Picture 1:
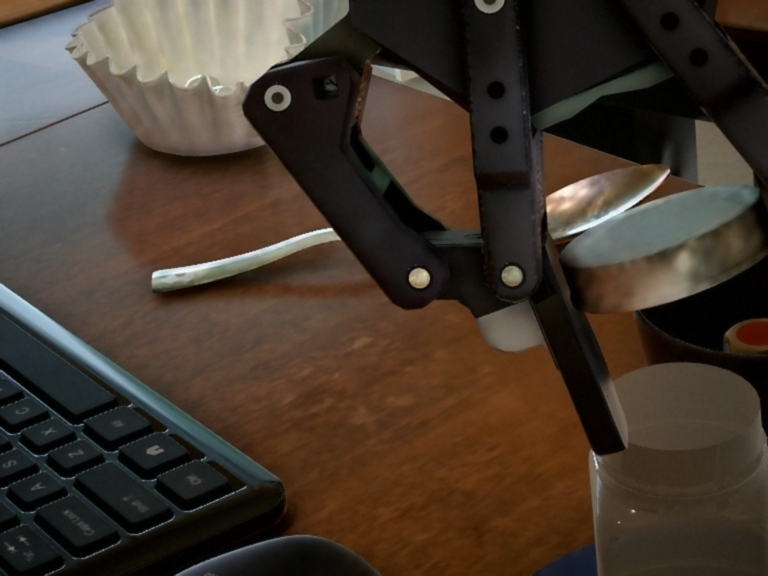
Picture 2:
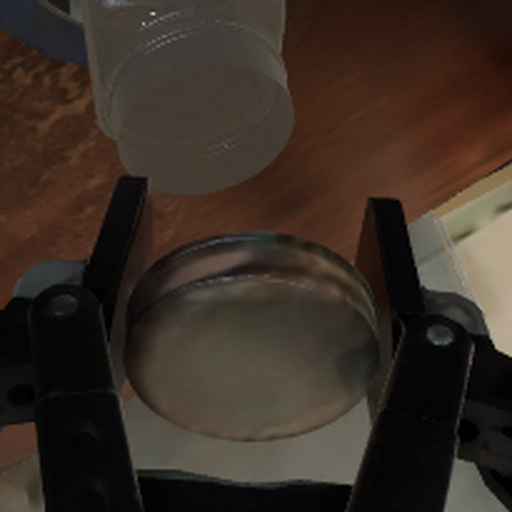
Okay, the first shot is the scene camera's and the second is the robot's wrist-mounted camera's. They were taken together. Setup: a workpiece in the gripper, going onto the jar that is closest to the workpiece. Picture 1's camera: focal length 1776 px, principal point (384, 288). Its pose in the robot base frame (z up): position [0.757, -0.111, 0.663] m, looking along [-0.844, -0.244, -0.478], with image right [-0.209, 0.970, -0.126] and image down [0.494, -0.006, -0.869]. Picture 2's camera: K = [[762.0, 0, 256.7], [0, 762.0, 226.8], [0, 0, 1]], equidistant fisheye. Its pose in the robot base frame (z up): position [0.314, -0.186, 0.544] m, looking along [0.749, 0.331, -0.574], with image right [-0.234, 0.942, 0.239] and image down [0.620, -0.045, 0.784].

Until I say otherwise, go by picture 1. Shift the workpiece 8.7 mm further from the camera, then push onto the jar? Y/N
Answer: No. Tilt the workpiece's back end 15.4 deg to the right and 12.7 deg nearer to the camera, pivoting on its leading end. Then make that move, and guide it straight on.
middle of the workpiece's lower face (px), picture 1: (674, 269)
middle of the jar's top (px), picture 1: (677, 403)
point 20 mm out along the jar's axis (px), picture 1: (673, 327)
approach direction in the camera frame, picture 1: [0.13, 0.87, 0.48]
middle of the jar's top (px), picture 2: (207, 135)
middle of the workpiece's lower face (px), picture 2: (251, 325)
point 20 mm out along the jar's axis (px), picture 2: (229, 212)
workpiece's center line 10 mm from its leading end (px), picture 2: (251, 368)
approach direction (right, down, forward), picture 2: [-0.24, -0.78, 0.57]
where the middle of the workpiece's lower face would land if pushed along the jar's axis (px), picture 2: (207, 164)
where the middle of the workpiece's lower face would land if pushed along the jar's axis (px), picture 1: (682, 425)
